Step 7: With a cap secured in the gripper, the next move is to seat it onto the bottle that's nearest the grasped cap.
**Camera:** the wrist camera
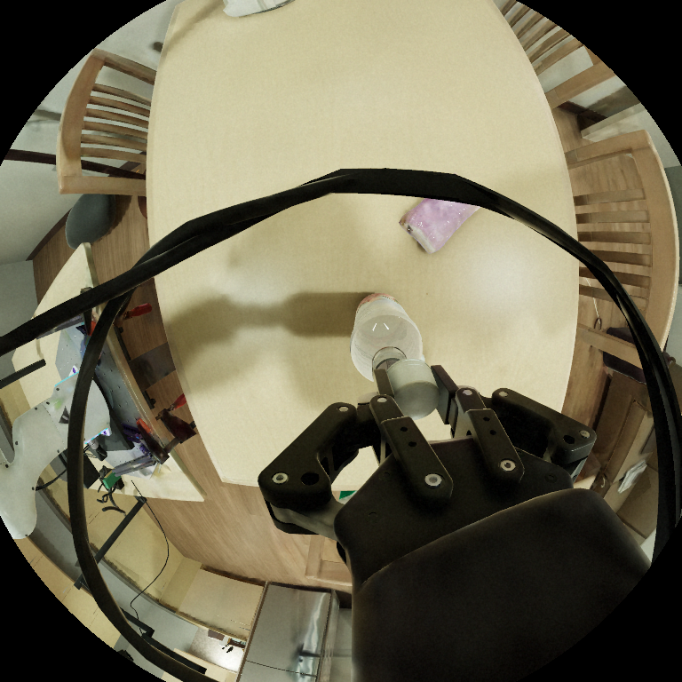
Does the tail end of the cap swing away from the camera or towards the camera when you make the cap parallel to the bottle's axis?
Towards

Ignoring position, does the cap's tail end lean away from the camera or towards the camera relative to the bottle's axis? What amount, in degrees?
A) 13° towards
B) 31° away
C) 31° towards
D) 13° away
D

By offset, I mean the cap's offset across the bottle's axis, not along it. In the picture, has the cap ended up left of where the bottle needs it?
No

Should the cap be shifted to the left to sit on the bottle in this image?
Yes
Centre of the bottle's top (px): (391, 375)
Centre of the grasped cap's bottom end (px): (407, 378)
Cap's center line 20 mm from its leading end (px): (414, 399)
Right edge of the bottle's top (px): (409, 370)
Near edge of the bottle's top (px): (387, 358)
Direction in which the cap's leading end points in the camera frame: [0.01, -0.48, 0.88]
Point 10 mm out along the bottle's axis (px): (393, 381)
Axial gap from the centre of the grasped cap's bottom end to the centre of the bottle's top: 9.8 mm
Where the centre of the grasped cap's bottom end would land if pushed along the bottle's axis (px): (405, 372)
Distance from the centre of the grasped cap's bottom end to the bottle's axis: 9.6 mm
